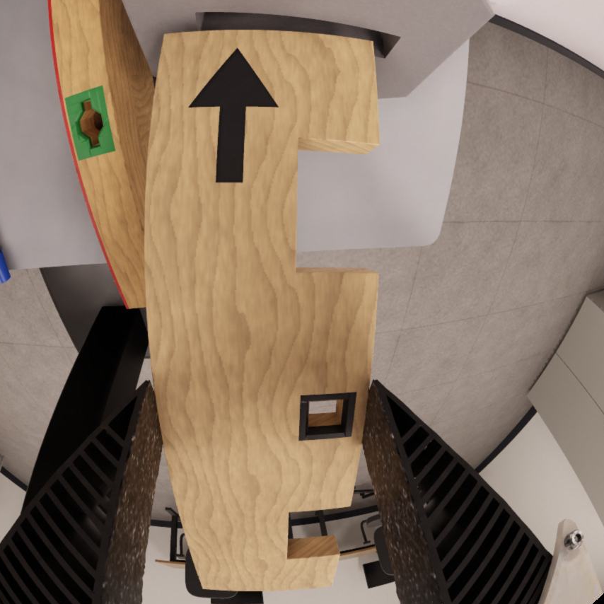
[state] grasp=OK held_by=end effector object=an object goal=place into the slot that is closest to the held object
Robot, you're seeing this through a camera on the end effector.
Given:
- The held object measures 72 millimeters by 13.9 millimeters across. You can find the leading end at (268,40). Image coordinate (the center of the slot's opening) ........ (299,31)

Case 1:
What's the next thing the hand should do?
Tilt the object's back end 5° toward the camera, pivoting on its leading end. Roll it 3° clockwise, as seen from its back end. Shift the object 0.0108 m right and 0.0007 m away from the camera. Then guide it straight in.
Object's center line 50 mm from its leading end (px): (263,173)
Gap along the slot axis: 0.0057 m
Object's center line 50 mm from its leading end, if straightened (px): (262,170)
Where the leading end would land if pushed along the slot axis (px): (269,29)
